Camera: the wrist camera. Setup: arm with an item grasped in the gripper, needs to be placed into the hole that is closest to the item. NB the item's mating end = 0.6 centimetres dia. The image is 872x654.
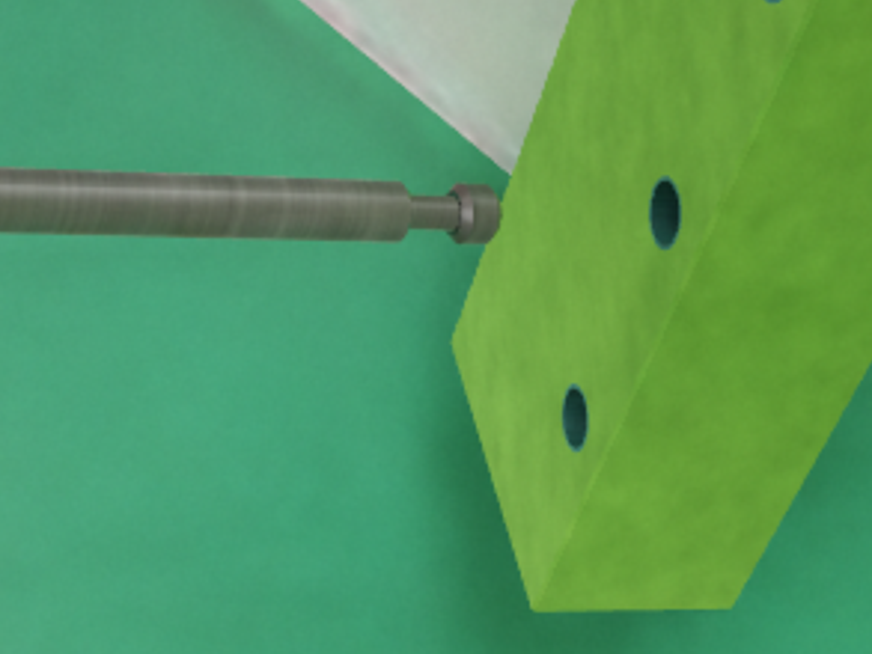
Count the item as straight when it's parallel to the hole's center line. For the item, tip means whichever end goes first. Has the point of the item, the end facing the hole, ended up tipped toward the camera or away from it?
Away from it
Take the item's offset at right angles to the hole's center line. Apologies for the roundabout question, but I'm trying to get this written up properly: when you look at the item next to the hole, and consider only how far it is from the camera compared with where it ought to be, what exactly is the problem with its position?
It's too close to the camera
